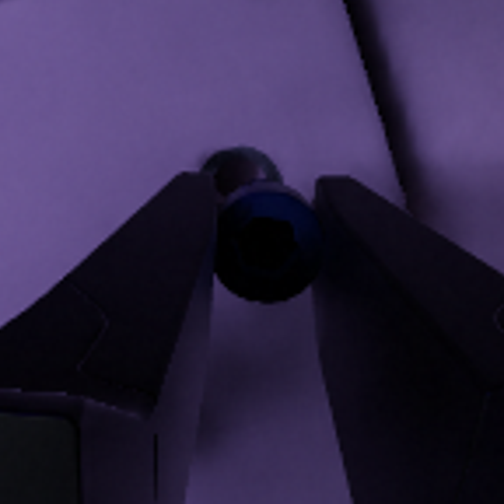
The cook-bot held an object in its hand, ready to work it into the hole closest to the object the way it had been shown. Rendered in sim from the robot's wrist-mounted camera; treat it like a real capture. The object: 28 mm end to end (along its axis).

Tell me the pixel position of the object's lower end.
(260, 207)
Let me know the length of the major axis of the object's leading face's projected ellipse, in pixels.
59 px
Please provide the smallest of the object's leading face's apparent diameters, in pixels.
57 px
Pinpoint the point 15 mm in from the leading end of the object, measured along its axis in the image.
(263, 226)
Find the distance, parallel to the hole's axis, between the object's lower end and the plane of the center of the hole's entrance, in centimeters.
Can't tell exactly from nearly end-on: about 1.30 to 2.90 cm. A look from the side would help.
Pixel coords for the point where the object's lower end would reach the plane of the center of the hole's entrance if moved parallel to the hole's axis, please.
(255, 182)
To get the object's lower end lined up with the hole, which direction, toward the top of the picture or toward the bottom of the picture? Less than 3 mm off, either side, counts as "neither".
neither
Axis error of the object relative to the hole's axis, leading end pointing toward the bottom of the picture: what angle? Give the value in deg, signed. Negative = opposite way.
+4
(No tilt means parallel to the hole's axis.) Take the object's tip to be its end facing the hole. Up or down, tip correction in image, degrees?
Up 4°
